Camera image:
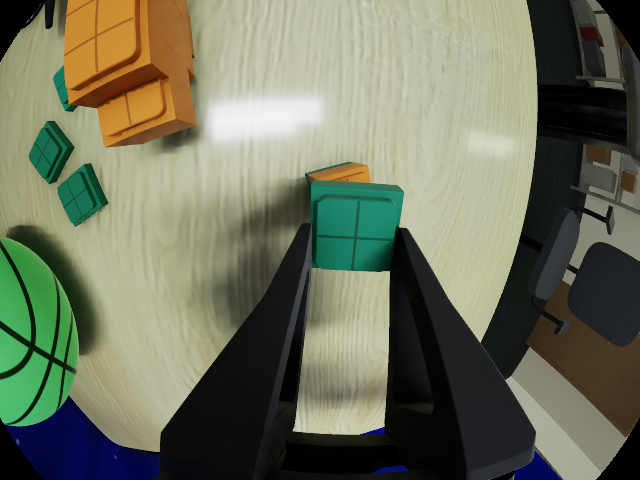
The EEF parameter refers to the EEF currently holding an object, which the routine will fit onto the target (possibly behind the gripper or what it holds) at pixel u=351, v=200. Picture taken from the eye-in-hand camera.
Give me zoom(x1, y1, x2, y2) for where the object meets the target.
zoom(170, 100, 400, 330)
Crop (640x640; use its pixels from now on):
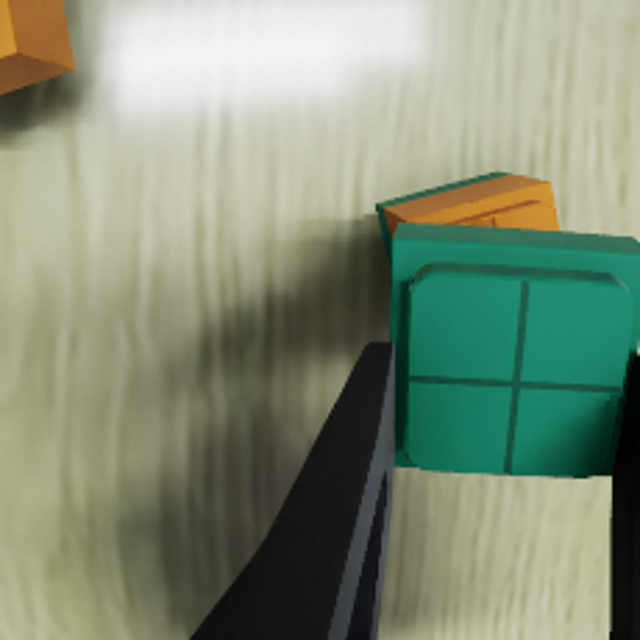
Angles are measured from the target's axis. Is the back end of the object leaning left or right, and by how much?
Left, 19°
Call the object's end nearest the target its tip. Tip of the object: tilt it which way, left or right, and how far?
19° to the left
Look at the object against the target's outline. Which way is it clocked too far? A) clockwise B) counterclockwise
A
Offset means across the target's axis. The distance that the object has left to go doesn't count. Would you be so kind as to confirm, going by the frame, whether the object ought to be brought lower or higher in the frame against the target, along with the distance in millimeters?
Lower, 1.6 mm
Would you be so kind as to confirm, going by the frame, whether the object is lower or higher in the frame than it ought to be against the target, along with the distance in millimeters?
Higher, 1.6 mm
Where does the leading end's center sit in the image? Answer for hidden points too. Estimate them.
(509, 339)
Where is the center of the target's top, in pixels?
(505, 279)
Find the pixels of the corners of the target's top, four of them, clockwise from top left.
(426, 233), (553, 198), (573, 322), (456, 360)
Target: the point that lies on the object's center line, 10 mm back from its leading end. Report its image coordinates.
(514, 369)
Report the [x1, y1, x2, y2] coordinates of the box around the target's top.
[426, 198, 573, 360]
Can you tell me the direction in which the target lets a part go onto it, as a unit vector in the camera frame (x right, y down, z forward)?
[-0.27, -0.36, 0.89]
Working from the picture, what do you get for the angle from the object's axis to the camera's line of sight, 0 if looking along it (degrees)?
22 degrees
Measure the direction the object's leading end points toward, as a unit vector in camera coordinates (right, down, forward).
[0.06, -0.44, 0.90]
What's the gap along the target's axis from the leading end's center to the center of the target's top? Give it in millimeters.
40.8 mm
